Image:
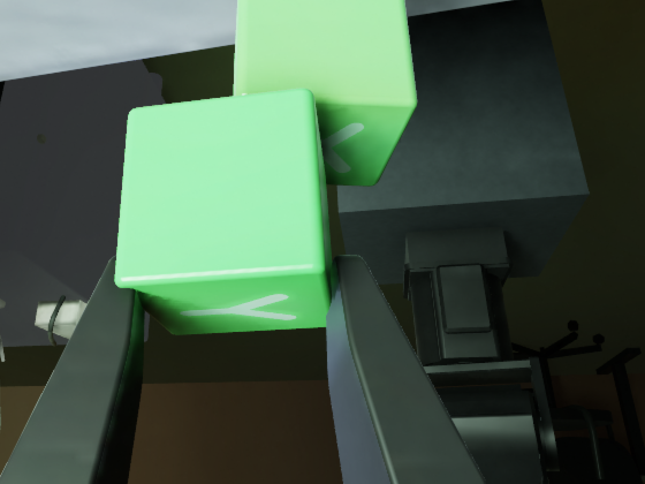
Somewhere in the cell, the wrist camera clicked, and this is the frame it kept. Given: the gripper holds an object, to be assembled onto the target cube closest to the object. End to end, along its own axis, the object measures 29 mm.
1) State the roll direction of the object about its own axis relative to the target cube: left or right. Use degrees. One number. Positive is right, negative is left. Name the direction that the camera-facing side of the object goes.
-13
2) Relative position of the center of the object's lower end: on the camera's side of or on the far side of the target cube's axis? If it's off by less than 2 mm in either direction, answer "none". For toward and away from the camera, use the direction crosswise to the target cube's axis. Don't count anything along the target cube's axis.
camera's side
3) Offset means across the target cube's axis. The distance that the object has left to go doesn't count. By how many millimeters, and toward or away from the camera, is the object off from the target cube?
4.2 mm toward the camera.
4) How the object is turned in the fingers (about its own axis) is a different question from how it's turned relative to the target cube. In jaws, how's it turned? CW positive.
-13°
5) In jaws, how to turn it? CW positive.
+13°
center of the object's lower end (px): (235, 144)
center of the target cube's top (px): (315, 148)
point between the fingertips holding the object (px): (227, 268)
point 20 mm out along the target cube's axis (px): (319, 253)
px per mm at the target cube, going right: 5.6
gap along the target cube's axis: 1.4 mm
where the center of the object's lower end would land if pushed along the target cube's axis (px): (235, 137)
